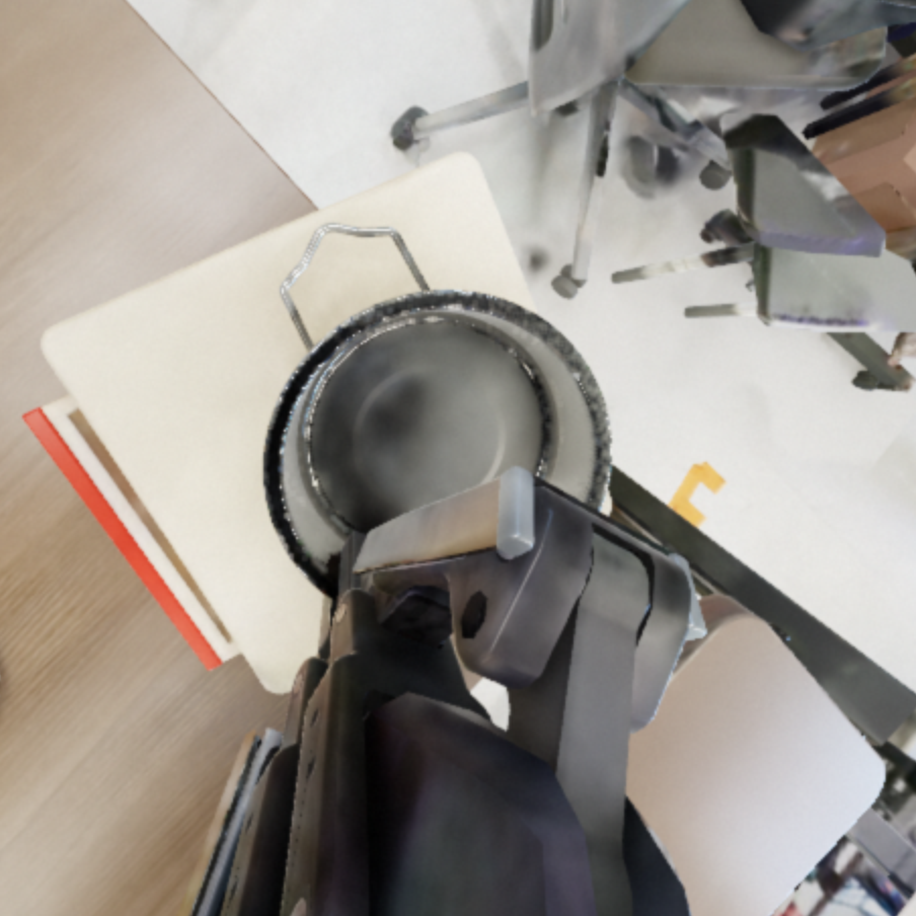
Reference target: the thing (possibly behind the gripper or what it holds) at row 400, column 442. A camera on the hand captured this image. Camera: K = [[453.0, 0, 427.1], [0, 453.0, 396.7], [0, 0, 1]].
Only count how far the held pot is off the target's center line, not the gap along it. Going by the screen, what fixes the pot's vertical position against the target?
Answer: Bring it higher
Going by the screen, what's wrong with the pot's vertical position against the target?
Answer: It's low
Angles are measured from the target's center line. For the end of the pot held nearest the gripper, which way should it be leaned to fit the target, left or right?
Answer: right
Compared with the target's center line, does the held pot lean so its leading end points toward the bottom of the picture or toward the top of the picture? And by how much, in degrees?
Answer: Up, 2°
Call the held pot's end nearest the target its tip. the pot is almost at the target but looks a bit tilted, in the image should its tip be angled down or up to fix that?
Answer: its tip should be angled down.
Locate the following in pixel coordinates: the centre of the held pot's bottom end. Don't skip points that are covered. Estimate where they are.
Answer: (430, 440)
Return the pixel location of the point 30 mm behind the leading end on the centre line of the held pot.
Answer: (446, 470)
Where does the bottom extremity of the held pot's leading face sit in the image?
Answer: (429, 554)
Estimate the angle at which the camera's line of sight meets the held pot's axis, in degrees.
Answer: 18°
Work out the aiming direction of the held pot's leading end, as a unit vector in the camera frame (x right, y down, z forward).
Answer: [-0.15, -0.18, 0.97]
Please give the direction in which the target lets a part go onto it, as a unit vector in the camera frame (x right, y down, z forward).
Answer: [-0.20, -0.14, 0.97]
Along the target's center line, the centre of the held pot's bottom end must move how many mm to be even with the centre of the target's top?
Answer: Unclear from this far: about 0 to 12 mm. A closer look would help.
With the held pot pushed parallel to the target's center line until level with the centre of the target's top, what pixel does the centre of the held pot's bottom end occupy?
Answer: (427, 437)
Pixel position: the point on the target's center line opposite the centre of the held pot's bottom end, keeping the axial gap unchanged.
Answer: (446, 403)
